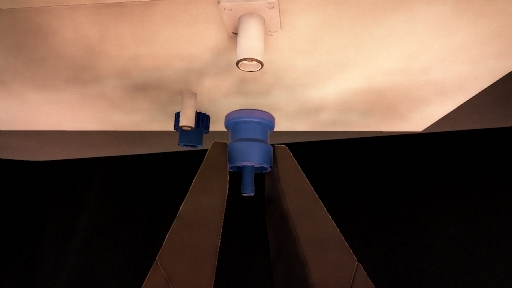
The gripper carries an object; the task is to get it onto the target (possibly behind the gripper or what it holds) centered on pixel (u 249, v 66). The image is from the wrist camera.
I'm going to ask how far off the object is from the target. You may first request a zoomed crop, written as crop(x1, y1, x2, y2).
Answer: crop(130, 20, 380, 270)
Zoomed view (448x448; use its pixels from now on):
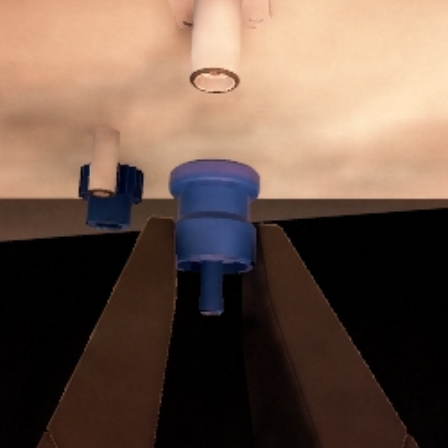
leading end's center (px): [215, 175]
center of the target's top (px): [214, 82]
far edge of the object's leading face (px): [214, 189]
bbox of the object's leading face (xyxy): [169, 157, 260, 190]
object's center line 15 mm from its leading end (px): [212, 268]
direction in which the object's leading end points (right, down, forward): [0.02, -0.96, 0.27]
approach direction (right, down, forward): [0.04, -0.98, 0.21]
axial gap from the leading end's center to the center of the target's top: 16.7 mm
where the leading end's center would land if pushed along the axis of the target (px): [219, 78]
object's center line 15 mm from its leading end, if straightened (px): [211, 269]

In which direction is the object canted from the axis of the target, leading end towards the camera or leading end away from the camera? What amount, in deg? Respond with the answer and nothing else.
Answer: 3.5° away

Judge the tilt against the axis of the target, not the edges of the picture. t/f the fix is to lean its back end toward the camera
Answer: false
